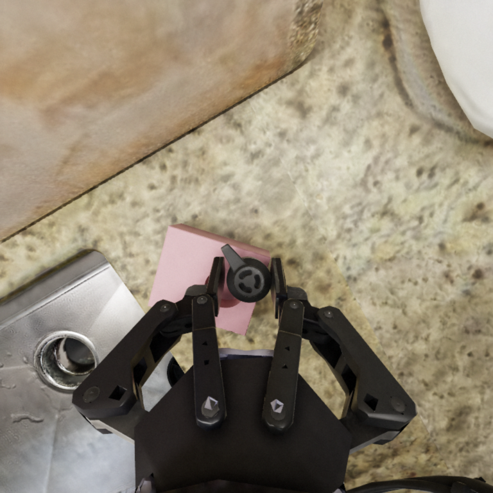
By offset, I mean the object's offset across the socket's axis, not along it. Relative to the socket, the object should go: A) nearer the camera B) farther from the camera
B
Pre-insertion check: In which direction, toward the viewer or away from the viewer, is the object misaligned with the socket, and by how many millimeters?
Toward the viewer, 15.5 mm
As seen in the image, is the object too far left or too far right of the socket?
Too far right
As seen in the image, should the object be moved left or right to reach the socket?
Left
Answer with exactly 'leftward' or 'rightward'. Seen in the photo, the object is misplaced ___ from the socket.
rightward
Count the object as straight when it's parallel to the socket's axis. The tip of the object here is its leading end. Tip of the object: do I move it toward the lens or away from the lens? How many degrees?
Toward the lens, 10°
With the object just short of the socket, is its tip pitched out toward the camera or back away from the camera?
Back away from the camera
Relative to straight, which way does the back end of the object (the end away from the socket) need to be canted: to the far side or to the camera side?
Far side
